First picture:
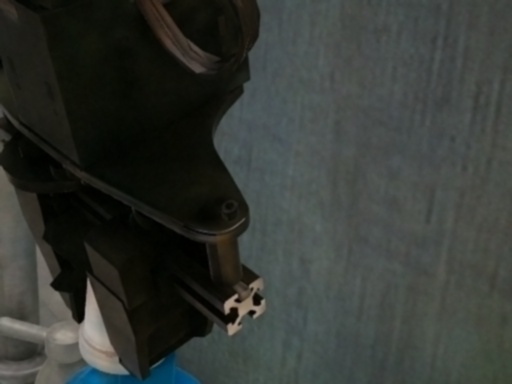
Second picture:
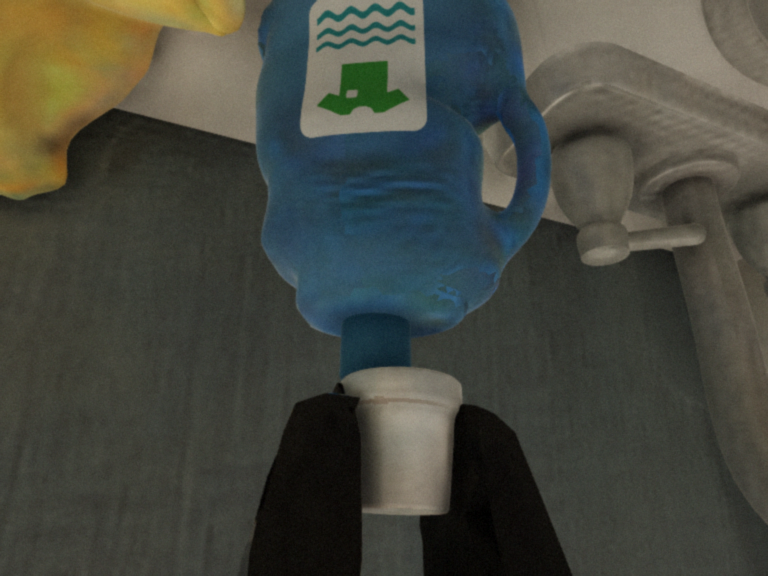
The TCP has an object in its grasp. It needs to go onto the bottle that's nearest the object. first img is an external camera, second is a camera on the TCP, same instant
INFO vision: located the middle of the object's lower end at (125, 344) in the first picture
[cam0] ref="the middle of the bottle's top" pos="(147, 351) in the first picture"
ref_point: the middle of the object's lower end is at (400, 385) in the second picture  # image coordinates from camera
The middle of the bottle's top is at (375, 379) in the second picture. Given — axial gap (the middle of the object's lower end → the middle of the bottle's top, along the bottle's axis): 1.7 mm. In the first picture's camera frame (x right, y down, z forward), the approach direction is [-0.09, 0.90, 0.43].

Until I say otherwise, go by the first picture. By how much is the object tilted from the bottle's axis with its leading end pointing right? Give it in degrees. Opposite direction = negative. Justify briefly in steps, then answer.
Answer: Leading end at (125, 344)
10 mm back along its center line: (125, 315)
If it were straight, that would be at (126, 314)
The difference has a component of 1.0 px left
At about 3.77 px/mm, that's 1.0 / 3.77 = 0.3 mm
Its tail end leans asin(0.3 / 10) = 2° that way, so its leading end points right
So: 2
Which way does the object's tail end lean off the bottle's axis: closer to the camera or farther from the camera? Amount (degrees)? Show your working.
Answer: Leading end at (125, 344)
10 mm back along its center line: (125, 315)
If it were straight, that would be at (126, 314)
The difference has a component of 1.3 px closer to the camera
At about 2.15 px/mm, that's 1.3 / 2.15 = 0.6 mm
Its tail end leans asin(0.6 / 10) = 3° that way, so its leading end points farther from the camera
So: 3° closer
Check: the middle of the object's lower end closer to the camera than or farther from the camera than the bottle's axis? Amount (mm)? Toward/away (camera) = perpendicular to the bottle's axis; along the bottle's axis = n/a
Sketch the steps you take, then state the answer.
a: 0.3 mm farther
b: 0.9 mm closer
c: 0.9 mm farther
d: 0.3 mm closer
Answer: The first picture: leading end at (125, 344), bottle at (147, 351)
The second picture: leading end at (400, 385), bottle at (375, 379)
Let g be the gap along the axis, d the offset away from the first picture's camera, and s the offset to the right in the first picture
s ≈ -5.9 mm
In the first picture it looks 1.9 mm out along the axis: 0.79 g + 0.61 d + 0.01 s = 1.9
In the second picture it looks 5.2 mm across the axis (right is positive): 0.63 d - 0.78 s = 5.2
Solving: g = 1.7 mm, d = 0.9 mm
So: c
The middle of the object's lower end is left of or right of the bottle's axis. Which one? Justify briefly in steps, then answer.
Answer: Leading end at (125, 344), bottle at (147, 351)
Gap along the axis ≈ 1.7 mm
Pushed straight on, it lands at (125, 349)
Its miss has a component of 21.5 px left
Scale that way ≈ 3.67 px/mm
Offset = 21.5 / 3.67 = 5.9 mm
So: left
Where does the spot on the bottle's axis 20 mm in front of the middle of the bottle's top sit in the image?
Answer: (149, 290)
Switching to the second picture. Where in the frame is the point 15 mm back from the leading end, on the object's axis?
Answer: (399, 461)
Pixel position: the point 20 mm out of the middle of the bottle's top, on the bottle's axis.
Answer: (373, 479)
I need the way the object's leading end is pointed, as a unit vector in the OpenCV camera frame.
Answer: [0.03, -0.89, 0.46]
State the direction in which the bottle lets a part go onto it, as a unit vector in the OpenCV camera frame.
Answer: [0.02, -0.92, 0.40]
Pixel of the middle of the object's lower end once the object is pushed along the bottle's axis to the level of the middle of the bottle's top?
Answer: (400, 376)
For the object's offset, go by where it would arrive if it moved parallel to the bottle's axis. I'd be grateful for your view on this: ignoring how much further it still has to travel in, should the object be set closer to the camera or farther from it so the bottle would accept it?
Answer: farther
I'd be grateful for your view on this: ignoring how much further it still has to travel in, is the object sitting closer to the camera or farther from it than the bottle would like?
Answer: closer
